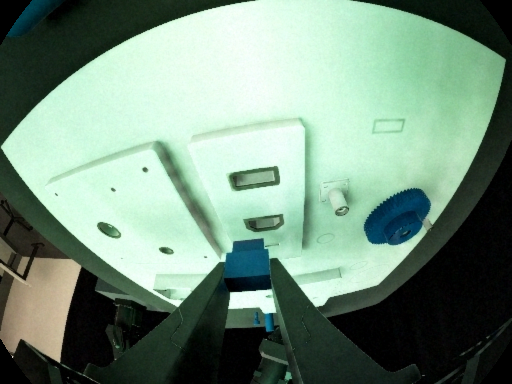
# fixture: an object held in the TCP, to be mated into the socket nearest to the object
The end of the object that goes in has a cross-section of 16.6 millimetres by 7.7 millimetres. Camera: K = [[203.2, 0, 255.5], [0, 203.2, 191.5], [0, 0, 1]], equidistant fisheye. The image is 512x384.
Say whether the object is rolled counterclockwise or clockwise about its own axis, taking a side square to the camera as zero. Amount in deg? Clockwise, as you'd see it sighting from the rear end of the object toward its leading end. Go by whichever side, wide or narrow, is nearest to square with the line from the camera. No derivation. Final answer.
11° counterclockwise
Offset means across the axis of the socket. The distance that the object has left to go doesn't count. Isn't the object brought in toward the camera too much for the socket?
Yes
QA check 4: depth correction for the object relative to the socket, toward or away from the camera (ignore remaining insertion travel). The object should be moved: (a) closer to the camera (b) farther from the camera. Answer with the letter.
b
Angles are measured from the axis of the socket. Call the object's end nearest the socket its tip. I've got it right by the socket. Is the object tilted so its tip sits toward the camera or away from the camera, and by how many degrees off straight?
Tip away from the camera, 17°
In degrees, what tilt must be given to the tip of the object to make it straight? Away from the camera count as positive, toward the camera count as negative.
-17°
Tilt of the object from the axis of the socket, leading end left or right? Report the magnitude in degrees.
2° right
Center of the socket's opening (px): [264, 224]
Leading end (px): [249, 244]
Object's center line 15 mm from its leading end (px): [248, 265]
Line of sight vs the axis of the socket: 55°
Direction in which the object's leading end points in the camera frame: [-0.01, -0.47, 0.88]
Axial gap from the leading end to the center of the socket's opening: 1.6 cm
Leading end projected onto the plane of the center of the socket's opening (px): [248, 221]
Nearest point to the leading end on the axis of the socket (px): [266, 247]
